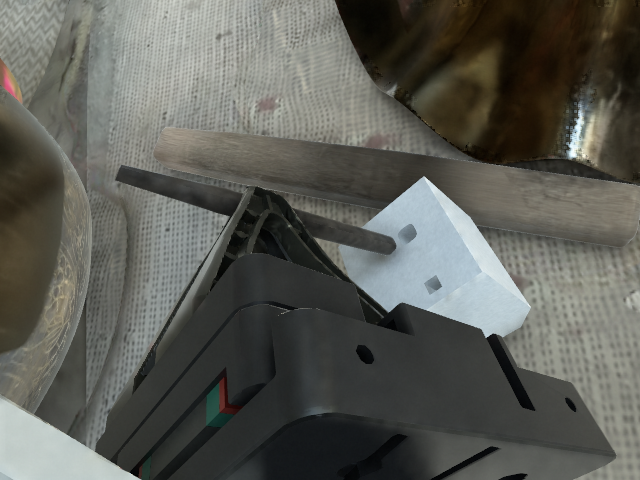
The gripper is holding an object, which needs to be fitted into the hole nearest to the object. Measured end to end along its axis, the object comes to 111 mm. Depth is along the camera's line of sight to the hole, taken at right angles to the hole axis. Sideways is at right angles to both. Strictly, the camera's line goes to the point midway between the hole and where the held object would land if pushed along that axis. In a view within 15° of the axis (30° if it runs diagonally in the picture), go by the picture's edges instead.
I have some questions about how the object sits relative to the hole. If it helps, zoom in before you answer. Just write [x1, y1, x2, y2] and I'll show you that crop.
[330, 180, 440, 290]
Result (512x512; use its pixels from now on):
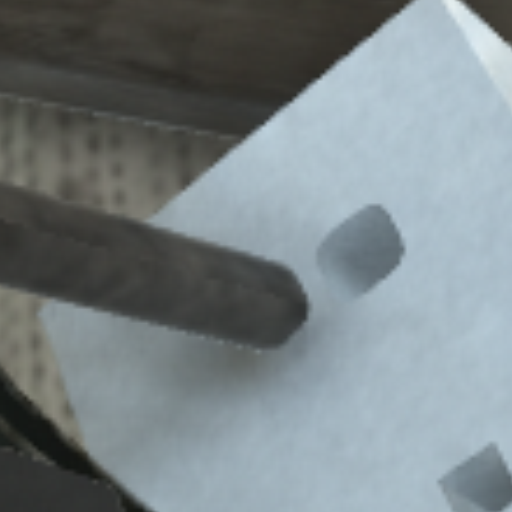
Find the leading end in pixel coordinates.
[281, 310]
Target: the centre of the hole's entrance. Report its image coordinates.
[359, 253]
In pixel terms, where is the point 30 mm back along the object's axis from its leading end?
[39, 245]
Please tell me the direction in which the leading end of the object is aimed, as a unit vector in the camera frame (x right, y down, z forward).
[0.76, 0.19, 0.62]
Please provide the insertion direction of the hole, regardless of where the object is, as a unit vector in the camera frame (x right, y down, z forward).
[0.68, 0.39, 0.63]
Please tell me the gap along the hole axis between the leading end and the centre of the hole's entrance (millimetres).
3 mm
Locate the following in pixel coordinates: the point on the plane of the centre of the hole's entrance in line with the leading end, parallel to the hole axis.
[302, 323]
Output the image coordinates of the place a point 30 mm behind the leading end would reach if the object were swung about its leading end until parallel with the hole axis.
[71, 173]
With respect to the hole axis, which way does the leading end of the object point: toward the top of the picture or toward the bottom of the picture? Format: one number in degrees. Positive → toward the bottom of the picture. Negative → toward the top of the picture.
-12.2
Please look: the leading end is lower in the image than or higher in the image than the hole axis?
Lower
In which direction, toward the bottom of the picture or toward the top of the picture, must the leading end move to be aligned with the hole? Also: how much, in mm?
Up, 8 mm
